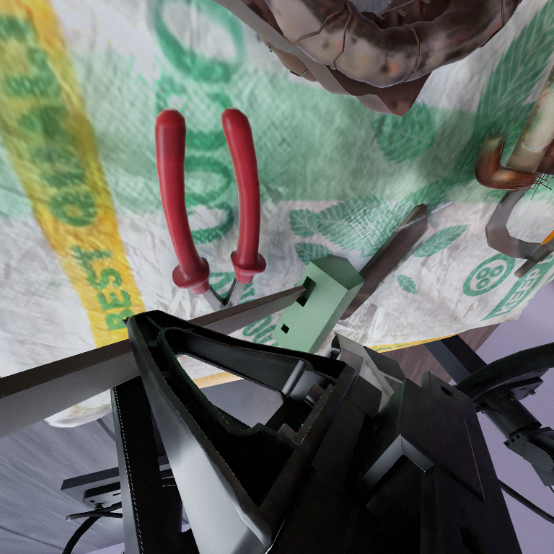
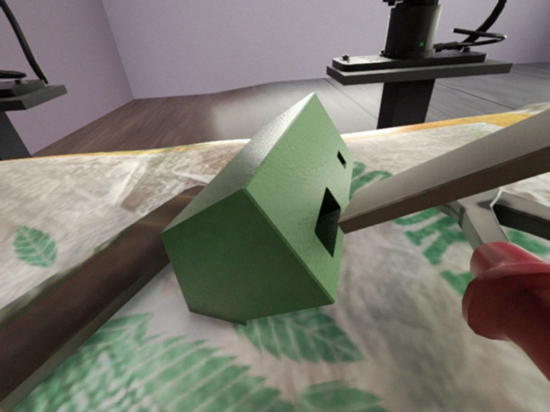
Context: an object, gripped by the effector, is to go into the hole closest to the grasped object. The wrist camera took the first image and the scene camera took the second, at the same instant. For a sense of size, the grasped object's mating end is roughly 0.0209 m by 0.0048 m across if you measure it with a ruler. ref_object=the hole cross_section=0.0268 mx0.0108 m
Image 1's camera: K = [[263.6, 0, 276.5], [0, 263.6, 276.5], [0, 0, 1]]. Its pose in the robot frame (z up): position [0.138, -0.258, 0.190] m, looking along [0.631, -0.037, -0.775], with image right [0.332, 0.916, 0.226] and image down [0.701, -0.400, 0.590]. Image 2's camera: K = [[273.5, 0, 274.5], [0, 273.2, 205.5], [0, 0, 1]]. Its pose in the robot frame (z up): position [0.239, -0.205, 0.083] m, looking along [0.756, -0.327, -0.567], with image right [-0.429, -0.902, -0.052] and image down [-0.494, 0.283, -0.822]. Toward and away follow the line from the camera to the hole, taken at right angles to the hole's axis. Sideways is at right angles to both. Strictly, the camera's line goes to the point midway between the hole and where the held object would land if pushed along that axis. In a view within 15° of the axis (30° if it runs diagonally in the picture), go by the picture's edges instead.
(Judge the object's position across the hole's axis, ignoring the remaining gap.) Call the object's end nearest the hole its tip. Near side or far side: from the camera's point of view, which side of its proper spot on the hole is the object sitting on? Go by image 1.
Far side
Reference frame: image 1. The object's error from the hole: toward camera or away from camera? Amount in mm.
Away from camera, 5.7 mm.
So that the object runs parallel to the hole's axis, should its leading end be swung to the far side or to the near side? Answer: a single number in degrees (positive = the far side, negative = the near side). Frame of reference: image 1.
-11
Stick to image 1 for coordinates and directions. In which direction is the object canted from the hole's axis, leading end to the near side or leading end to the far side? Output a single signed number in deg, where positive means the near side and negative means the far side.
-11
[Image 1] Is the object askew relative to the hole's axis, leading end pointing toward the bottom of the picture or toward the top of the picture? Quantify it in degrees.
down, 1 degree
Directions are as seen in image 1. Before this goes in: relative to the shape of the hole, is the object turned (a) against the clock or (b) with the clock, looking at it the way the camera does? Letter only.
b
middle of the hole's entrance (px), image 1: [305, 291]
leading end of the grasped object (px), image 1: [297, 295]
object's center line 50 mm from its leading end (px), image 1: [266, 307]
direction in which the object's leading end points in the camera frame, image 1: [0.49, -0.10, 0.87]
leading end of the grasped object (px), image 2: [349, 211]
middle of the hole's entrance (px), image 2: [329, 218]
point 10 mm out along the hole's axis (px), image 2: [357, 207]
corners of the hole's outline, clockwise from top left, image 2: [326, 185], [341, 207], [333, 258], [313, 232]
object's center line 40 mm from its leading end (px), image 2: [492, 158]
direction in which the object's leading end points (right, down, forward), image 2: [-0.65, 0.33, 0.69]
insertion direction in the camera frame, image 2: [-0.77, 0.36, 0.53]
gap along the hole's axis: 0.0052 m
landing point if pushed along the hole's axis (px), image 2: [335, 216]
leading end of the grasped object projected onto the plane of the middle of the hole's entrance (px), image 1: [300, 293]
